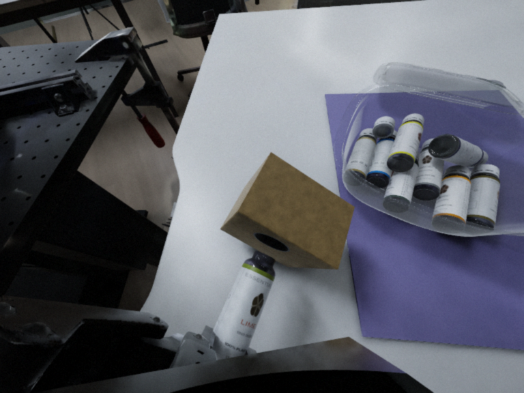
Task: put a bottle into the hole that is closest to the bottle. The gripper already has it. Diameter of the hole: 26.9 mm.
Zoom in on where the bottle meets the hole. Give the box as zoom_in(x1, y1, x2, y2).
zoom_in(170, 180, 360, 370)
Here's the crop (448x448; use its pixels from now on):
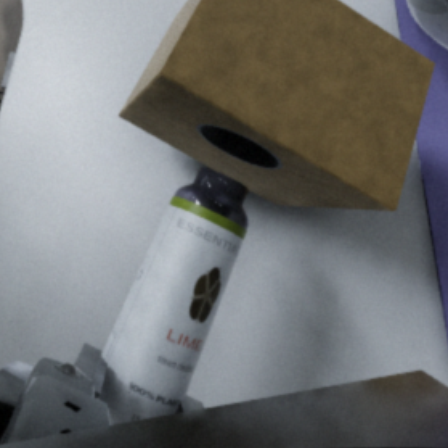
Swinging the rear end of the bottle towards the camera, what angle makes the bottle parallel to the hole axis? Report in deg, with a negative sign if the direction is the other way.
1
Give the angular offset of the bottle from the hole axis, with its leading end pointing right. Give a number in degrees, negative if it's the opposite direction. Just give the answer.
-1
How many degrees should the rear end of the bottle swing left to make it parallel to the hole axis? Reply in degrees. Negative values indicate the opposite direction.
1
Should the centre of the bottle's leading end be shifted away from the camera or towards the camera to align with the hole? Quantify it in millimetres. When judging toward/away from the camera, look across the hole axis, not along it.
2.1 mm away
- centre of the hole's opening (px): (238, 147)
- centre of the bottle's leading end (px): (223, 179)
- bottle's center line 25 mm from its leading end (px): (188, 264)
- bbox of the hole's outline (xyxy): [200, 125, 278, 167]
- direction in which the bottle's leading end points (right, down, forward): [0.40, -0.82, 0.41]
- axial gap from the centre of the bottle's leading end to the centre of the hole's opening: 11.2 mm
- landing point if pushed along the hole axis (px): (238, 145)
